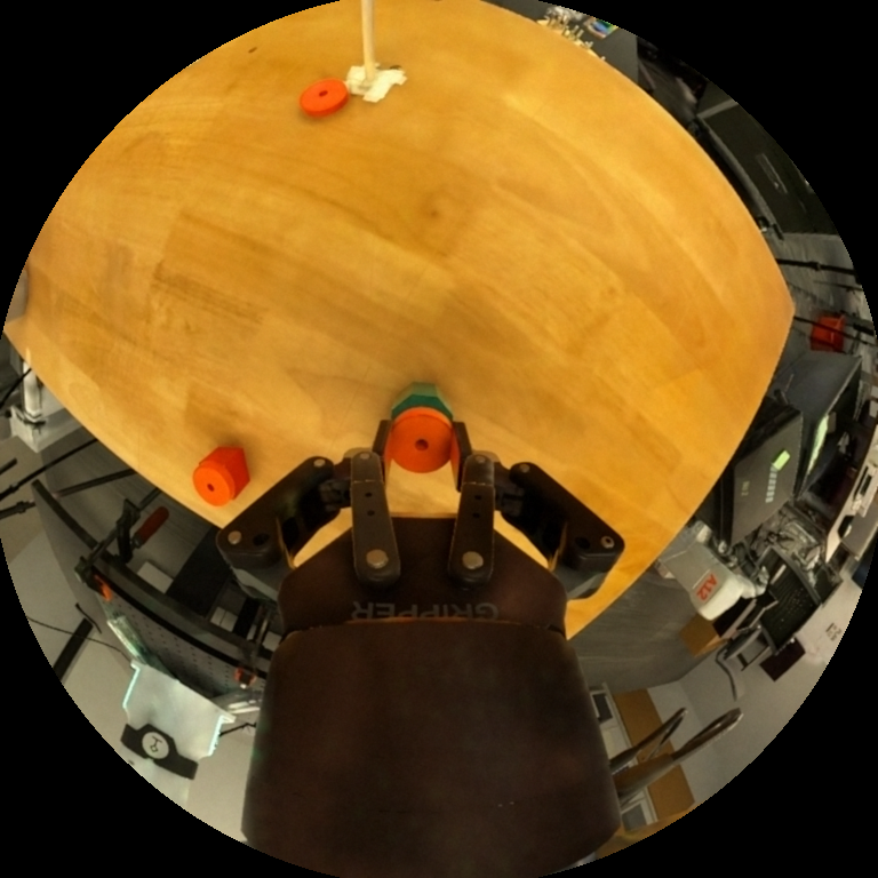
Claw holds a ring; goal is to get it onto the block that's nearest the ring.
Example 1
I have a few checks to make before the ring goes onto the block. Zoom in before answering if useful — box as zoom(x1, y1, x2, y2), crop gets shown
zoom(360, 380, 480, 500)
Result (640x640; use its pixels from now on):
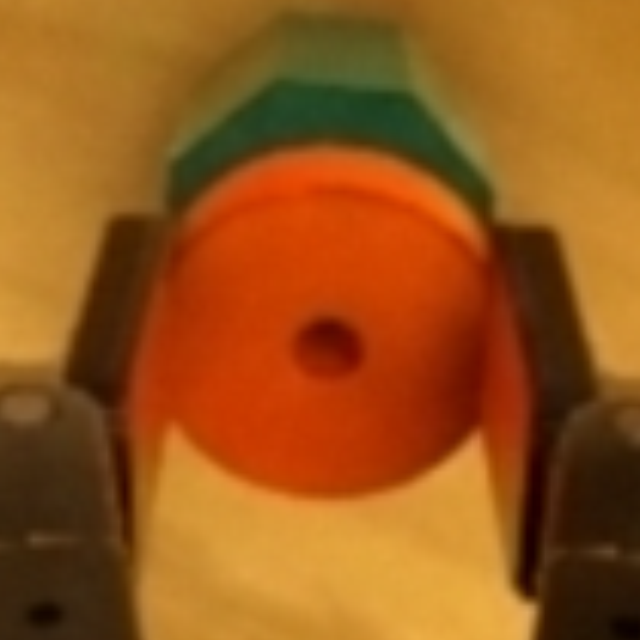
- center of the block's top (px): x=328, y=244
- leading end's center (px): x=328, y=307
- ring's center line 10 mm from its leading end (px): x=328, y=353
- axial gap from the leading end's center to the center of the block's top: 12.6 mm
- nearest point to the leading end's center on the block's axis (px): x=328, y=285
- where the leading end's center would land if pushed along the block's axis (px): x=327, y=265

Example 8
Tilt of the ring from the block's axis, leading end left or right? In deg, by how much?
right, 1°

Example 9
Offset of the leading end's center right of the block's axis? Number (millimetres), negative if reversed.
-0.1

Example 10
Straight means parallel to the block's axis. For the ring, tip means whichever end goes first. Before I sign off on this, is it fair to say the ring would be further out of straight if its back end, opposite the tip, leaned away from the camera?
Yes

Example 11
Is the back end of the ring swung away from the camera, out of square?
Yes

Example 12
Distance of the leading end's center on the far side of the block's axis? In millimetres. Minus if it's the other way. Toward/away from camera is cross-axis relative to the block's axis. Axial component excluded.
+2.5
